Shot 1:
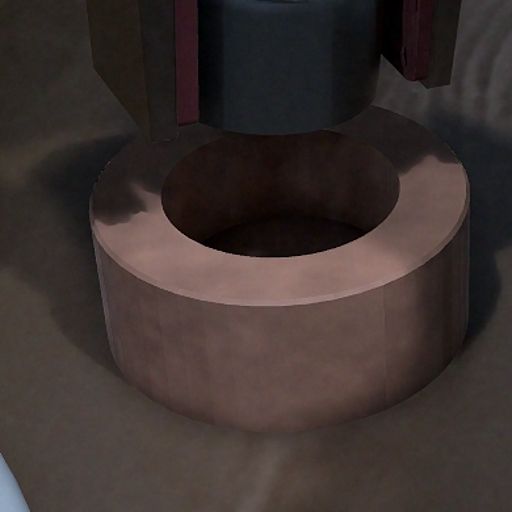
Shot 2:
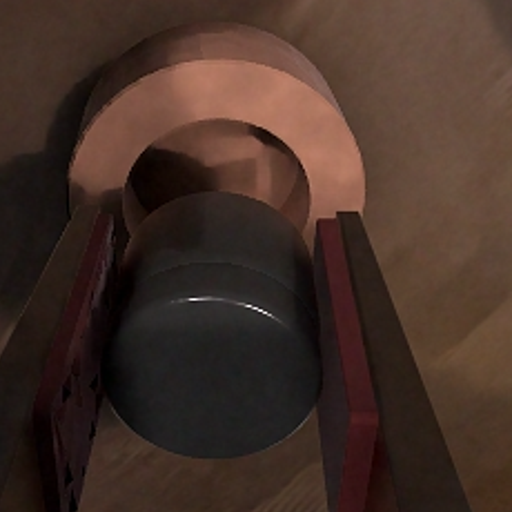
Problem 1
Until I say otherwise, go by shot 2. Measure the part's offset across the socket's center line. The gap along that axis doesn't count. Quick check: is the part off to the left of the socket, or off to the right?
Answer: It's off to the left.
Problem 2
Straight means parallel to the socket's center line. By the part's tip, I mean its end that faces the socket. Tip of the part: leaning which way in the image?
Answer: Right
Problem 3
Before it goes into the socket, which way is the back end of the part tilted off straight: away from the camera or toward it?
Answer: The back end is tilted 2° toward the camera.
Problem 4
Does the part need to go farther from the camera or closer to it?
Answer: Closer to the camera, by 4 mm.
